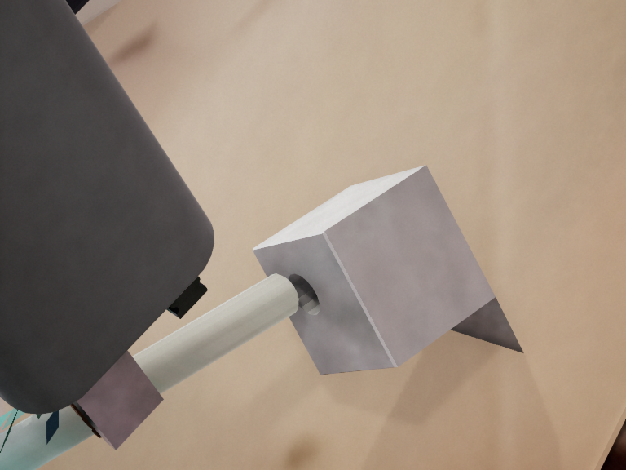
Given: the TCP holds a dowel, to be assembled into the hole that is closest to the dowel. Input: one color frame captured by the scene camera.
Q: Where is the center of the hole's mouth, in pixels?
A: [303, 294]
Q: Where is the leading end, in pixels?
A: [286, 291]
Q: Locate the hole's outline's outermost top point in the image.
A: [290, 274]
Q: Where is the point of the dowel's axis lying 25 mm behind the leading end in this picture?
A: [205, 340]
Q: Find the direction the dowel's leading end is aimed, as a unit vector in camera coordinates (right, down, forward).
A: [0.75, -0.43, 0.50]
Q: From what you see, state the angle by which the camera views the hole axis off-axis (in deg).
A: 63
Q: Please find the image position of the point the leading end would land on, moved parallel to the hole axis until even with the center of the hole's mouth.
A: [293, 287]
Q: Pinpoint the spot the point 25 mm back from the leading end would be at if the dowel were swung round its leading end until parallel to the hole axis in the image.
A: [206, 345]
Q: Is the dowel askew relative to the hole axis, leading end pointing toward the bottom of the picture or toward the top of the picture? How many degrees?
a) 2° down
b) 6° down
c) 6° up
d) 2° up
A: a
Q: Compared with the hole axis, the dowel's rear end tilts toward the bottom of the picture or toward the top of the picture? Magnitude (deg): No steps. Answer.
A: 2° up
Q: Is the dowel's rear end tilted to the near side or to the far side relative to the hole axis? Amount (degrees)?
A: 2° to the near side
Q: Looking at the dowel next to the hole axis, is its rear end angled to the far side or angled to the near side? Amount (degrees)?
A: 2° to the near side
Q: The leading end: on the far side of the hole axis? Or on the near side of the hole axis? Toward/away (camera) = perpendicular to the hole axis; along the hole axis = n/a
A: Far side
